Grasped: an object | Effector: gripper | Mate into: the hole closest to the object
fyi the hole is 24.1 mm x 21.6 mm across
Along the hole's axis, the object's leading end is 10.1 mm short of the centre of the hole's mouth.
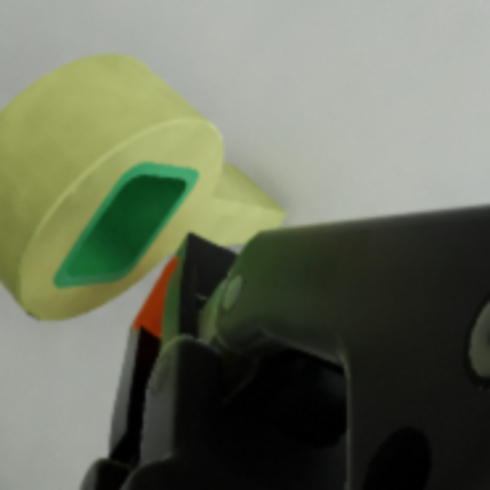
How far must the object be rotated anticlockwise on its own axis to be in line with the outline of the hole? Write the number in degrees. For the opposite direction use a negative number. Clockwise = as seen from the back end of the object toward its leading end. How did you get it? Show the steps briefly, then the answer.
Across its leading end, its midline runs from [142, 316] to [183, 245]
Matched to the hole, that would run from [139, 318] to [185, 243]
So it's rolled about 8° anticlockwise
Answer: -8
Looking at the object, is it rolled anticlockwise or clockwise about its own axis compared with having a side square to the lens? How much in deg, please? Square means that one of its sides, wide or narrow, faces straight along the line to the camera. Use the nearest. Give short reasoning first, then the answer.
Across its leading end, its midline runs from [142, 316] to [183, 245]
Square to the camera, that would run from [134, 320] to [189, 243]
So it's rolled about 30° anticlockwise
Answer: 30° anticlockwise
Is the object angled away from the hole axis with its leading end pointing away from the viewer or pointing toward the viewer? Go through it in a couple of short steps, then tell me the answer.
Leading end at [162, 281]
10 mm back along its center line: [204, 312]
If it were straight, that would be at [197, 318]
The difference has a component of 2.9 px away from the viewer
At about 1.51 px/mm, that's 2.9 / 1.51 = 1.9 mm
Its back end leans asin(1.9 / 10) = 11° that way, so its leading end points toward the viewer
Answer: toward
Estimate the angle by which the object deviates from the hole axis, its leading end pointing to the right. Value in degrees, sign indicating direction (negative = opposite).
-10
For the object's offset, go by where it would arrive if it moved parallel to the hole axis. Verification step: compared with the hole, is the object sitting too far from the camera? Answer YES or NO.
YES
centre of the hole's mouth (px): [127, 227]
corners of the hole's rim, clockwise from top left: [130, 173], [193, 180], [126, 272], [59, 278]
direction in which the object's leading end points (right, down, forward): [-0.82, -0.57, 0.06]
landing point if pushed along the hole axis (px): [128, 246]
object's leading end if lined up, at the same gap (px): [162, 263]
